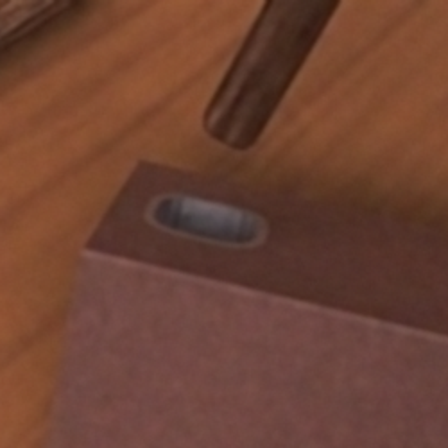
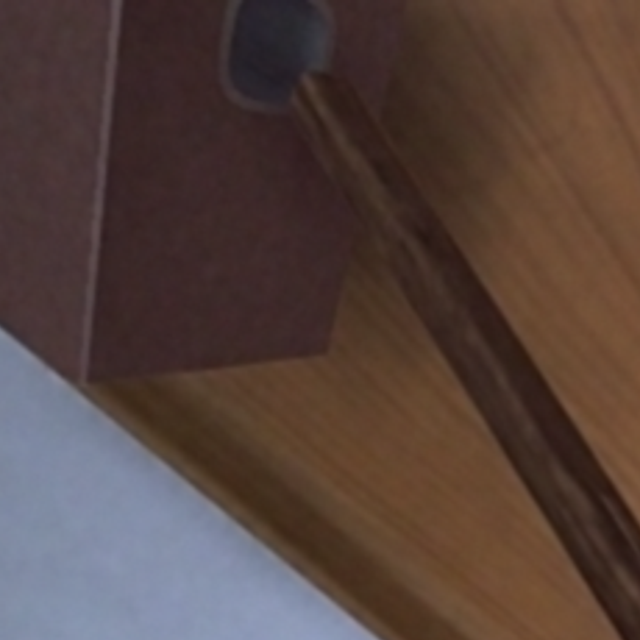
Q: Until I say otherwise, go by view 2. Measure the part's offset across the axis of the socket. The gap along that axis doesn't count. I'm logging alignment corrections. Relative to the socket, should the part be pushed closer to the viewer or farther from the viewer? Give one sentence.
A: It should be pushed farther from the viewer.
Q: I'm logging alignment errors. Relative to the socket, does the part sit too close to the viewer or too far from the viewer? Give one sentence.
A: It sits too close to the viewer.
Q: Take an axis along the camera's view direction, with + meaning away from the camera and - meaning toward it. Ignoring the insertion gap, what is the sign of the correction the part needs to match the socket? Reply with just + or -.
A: +
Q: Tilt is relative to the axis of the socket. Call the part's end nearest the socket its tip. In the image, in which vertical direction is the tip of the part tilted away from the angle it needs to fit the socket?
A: Up
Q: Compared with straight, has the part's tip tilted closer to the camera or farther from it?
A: Farther from the camera.
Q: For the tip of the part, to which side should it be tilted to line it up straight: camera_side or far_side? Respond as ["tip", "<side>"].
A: ["tip", "camera_side"]
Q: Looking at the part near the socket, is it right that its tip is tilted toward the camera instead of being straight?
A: No
